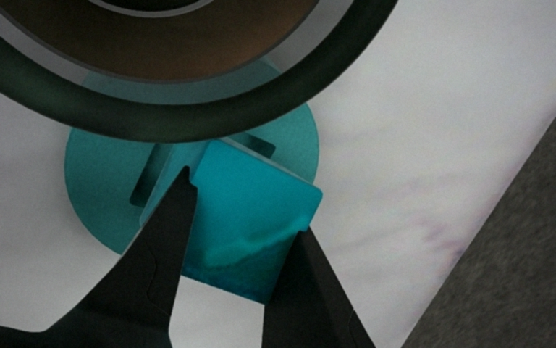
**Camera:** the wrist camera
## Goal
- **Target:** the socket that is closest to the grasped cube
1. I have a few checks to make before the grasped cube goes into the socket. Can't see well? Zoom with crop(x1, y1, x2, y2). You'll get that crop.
crop(50, 8, 390, 348)
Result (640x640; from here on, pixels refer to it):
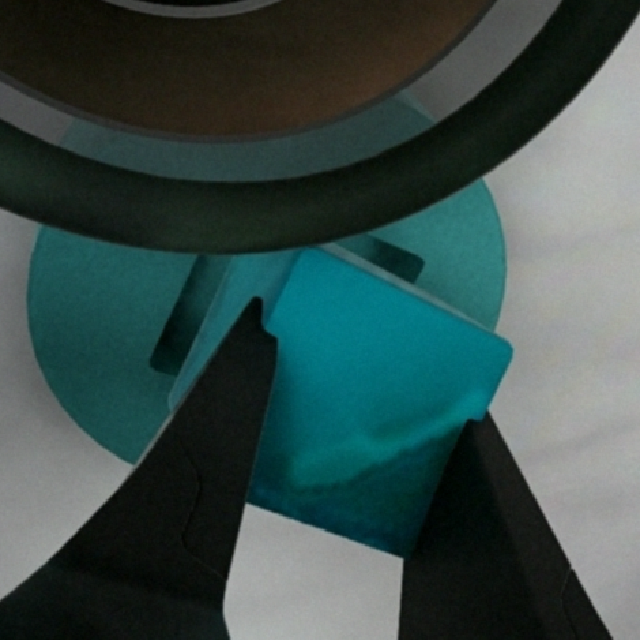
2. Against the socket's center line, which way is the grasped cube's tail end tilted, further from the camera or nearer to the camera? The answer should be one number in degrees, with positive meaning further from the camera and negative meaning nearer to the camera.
-19
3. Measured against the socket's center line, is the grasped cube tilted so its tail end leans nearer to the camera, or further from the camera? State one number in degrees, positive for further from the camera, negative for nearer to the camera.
-19
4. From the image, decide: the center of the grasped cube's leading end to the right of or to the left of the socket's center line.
right
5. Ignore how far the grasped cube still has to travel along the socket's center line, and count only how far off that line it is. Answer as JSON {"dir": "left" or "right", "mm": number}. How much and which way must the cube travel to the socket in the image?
{"dir": "left", "mm": 1.0}
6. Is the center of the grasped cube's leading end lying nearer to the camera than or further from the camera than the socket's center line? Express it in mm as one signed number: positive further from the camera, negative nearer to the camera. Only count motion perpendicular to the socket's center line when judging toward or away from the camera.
-0.1
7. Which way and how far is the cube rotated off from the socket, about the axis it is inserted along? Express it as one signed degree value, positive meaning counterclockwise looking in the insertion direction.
-4°
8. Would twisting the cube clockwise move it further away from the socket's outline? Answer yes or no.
Yes
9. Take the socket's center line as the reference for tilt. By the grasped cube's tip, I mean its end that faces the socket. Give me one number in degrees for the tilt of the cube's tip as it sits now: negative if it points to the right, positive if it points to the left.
+9°
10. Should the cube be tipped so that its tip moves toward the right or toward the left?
Its tip should move toward the right.
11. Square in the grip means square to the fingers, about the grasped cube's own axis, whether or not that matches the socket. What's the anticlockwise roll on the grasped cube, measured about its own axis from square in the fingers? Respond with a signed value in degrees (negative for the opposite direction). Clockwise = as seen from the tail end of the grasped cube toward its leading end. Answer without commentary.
-2
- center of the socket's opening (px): [286, 311]
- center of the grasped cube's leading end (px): [302, 345]
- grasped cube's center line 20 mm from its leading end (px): [331, 370]
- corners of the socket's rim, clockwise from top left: [235, 177], [428, 260], [328, 421], [139, 365]
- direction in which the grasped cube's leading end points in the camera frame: [-0.37, -0.17, 0.91]
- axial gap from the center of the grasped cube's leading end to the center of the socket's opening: 13.3 mm
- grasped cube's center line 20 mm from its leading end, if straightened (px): [323, 409]
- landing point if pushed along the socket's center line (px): [290, 309]
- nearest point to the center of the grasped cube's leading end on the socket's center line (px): [297, 347]
